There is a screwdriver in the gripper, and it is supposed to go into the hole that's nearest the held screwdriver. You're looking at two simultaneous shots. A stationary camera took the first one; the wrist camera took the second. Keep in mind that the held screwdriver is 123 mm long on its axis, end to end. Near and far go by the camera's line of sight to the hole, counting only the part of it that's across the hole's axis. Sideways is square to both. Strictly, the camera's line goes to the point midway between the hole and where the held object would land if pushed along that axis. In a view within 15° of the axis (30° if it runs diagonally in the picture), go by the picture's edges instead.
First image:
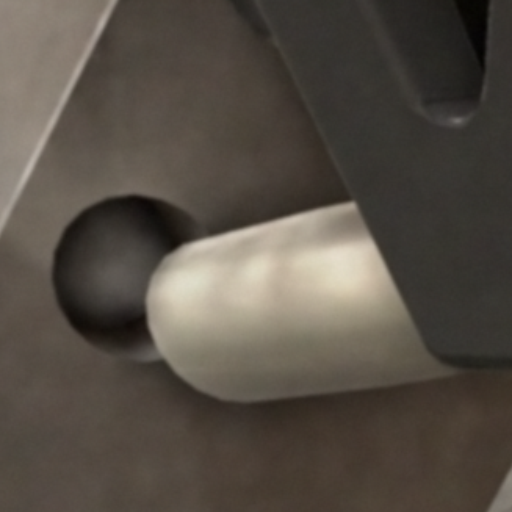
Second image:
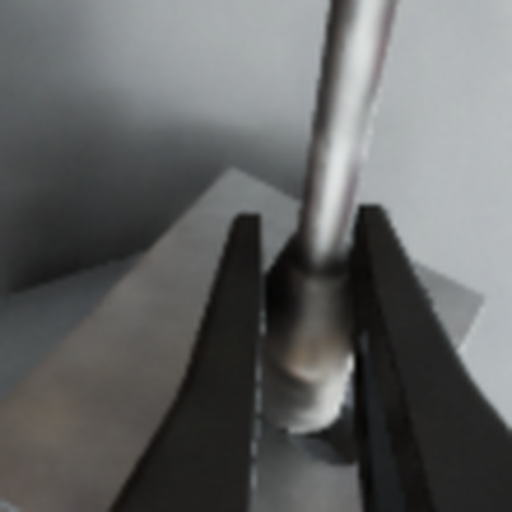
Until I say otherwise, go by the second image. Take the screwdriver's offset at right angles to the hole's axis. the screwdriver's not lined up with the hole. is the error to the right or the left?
to the left

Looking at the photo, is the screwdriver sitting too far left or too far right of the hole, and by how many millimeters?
Too far left, 6.5 mm

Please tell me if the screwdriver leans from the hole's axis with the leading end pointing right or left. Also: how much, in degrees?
3 degrees right

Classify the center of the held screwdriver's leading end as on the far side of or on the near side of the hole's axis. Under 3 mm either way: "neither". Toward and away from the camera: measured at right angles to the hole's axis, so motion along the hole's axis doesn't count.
neither

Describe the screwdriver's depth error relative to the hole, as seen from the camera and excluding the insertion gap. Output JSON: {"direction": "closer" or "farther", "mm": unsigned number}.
{"direction": "farther", "mm": 1.1}

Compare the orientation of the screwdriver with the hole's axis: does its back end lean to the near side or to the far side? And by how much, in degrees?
21 degrees to the near side

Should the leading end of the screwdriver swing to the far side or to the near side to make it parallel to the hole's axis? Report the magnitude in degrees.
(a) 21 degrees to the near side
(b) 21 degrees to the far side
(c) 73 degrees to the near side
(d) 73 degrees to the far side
a

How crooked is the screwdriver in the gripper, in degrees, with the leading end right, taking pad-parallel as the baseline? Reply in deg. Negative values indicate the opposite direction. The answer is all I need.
-1

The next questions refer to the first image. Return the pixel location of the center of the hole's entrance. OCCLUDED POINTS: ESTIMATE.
(139, 279)

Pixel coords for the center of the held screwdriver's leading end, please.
(222, 322)

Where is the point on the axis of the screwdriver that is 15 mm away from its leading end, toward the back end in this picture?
(334, 301)

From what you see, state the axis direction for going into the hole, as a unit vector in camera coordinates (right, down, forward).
[-0.33, -0.29, 0.90]

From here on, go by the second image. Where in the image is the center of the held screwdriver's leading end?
(293, 392)

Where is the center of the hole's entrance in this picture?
(325, 427)

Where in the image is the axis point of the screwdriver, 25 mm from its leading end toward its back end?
(306, 326)

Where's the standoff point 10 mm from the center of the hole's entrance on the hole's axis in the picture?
(341, 386)

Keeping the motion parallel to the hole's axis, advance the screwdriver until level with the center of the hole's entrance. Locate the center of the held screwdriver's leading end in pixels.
(288, 406)

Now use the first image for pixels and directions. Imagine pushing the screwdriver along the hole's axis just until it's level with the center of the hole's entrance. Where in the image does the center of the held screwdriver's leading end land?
(204, 311)

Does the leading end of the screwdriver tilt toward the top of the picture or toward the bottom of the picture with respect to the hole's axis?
Down

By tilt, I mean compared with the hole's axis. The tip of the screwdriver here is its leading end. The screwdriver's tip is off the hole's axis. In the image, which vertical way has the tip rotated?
Down
